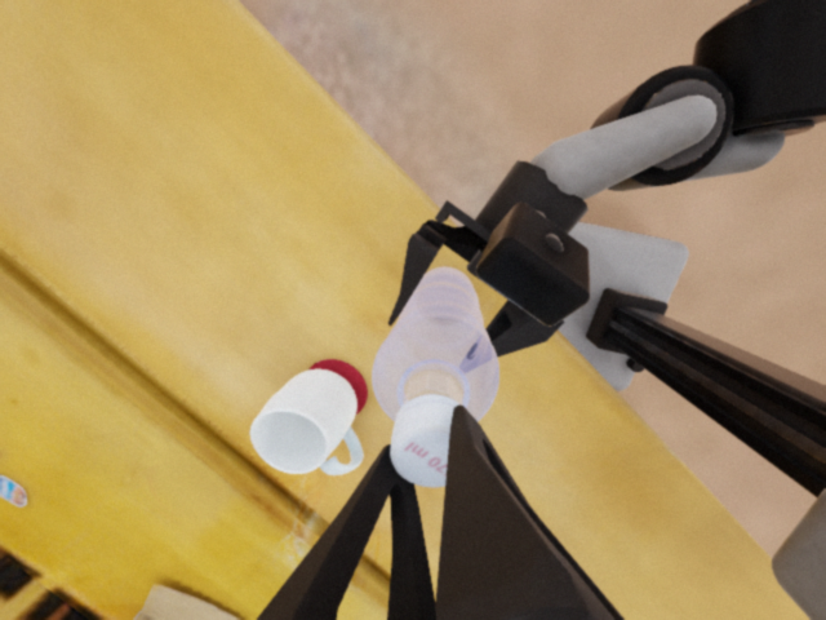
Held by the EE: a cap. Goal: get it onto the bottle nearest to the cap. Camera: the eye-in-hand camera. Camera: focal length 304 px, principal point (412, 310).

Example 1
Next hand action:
Tilt the cap's back end 6° to the left and 6° toward the viewer, pivoting on its leading end. Shift the cap 2.3 mm toward the viewer. Then slide it straight on.

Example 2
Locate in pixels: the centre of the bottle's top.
(431, 414)

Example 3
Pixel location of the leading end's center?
(432, 423)

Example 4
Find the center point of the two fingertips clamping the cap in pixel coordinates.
(430, 434)

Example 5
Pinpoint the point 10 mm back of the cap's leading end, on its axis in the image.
(432, 441)

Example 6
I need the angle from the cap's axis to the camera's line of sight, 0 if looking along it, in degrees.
43

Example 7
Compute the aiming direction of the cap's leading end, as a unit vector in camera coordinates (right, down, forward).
[0.03, -0.38, 0.92]

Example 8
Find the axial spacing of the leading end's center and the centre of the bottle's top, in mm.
3.6

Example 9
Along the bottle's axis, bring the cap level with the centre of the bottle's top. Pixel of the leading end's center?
(432, 418)
